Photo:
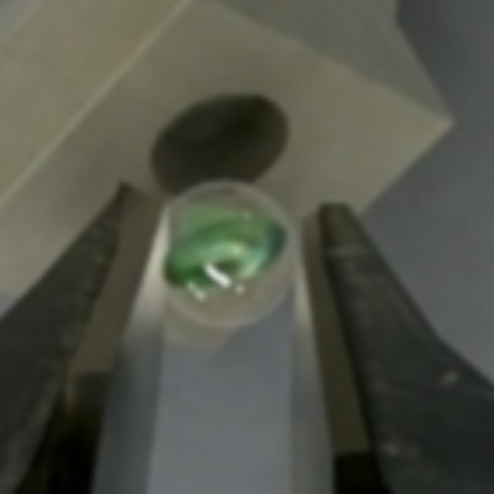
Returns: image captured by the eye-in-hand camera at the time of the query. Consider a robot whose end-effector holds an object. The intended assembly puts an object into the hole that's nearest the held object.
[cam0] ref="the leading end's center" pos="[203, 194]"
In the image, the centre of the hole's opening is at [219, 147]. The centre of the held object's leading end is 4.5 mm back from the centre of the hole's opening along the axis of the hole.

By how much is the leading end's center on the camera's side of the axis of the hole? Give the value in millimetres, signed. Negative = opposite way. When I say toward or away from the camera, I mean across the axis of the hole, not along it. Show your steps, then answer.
Leading end at [203, 194], hole at [219, 147]
Gap along the axis ≈ 4.5 mm
Pushed straight in, it lands at [190, 162]
Its miss has a component of 2.5 px away from the camera
Scale that way ≈ 6.44 px/mm
Offset = 2.5 / 6.44 = 0.4 mm
Answer: -0.4
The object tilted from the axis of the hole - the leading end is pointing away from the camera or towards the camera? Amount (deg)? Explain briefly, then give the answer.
If it were straight, the object would be seen about 51° from end-on
It's seen about 60° from end-on
Its tail end leans 60 - 51 = 9° away from the camera, so its leading end points towards the camera
Answer: 9° towards
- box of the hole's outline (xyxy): [149, 93, 289, 198]
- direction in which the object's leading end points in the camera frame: [-0.28, -0.77, 0.58]
